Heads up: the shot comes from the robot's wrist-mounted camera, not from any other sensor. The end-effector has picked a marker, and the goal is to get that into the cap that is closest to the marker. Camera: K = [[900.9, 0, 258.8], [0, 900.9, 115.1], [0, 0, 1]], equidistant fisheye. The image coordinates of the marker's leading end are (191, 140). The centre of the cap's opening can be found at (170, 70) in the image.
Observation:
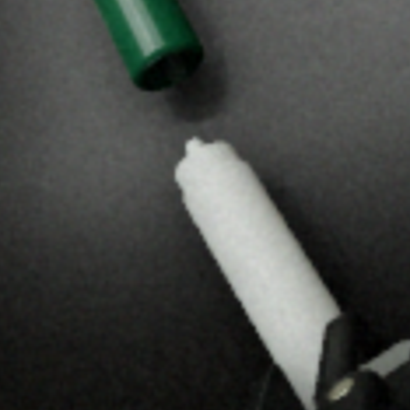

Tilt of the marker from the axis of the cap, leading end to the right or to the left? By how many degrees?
left, 3.0°
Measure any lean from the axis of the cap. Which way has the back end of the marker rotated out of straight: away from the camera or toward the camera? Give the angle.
Toward the camera, 6.9°
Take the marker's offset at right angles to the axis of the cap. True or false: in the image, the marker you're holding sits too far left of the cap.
True
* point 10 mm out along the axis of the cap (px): (188, 104)
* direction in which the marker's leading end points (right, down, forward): [-0.48, -0.74, 0.48]
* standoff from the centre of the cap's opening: 19 mm
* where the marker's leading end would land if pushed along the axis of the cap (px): (158, 77)
